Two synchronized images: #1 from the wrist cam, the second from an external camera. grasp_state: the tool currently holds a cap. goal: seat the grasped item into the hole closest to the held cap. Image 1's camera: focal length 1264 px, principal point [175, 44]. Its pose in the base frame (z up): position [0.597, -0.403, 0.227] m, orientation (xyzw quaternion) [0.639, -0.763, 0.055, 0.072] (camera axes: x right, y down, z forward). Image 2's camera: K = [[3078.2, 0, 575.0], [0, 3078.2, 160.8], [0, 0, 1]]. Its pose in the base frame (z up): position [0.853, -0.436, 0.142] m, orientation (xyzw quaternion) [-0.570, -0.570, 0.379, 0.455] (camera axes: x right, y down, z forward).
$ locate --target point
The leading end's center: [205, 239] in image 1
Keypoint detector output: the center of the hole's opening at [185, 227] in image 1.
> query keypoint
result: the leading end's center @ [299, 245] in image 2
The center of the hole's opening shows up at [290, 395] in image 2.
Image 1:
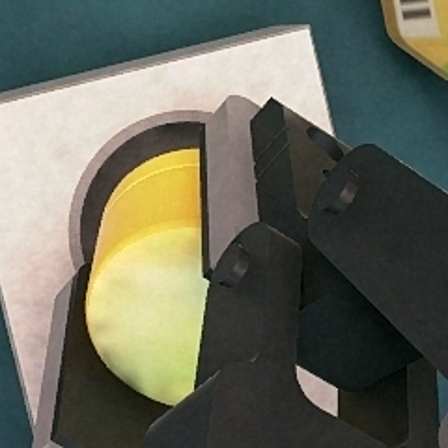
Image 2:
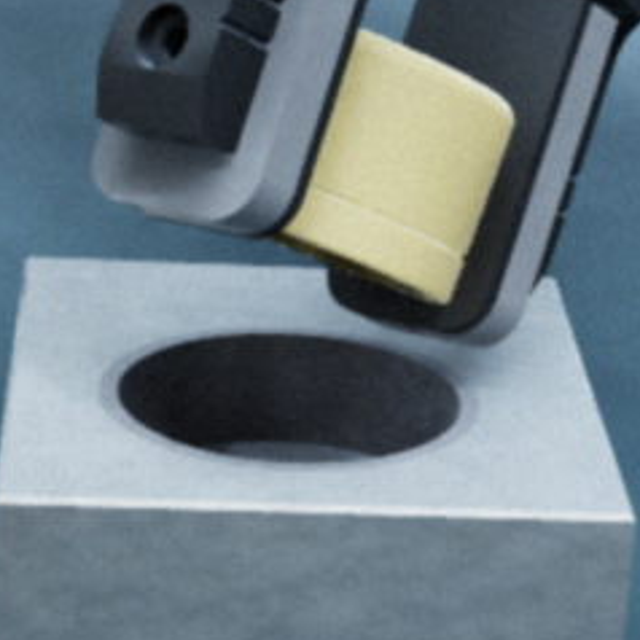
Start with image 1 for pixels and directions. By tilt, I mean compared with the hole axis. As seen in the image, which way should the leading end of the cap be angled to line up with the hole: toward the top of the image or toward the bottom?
bottom

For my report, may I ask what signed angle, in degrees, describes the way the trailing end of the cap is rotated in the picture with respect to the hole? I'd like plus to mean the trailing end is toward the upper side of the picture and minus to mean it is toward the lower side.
-24°

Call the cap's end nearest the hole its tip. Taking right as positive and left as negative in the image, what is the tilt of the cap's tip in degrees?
15°

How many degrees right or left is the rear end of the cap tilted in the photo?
15° left.

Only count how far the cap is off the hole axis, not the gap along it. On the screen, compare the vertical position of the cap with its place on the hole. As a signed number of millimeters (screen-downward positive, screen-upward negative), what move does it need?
+1 mm

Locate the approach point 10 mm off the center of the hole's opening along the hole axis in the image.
[197, 237]

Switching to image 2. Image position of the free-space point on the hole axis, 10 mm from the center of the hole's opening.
[295, 303]

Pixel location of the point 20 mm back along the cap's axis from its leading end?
[374, 62]

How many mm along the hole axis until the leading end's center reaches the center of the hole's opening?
16 mm

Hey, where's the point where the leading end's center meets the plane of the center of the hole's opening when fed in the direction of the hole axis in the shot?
[289, 397]

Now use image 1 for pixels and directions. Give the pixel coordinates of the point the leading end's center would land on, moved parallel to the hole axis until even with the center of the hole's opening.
[185, 223]
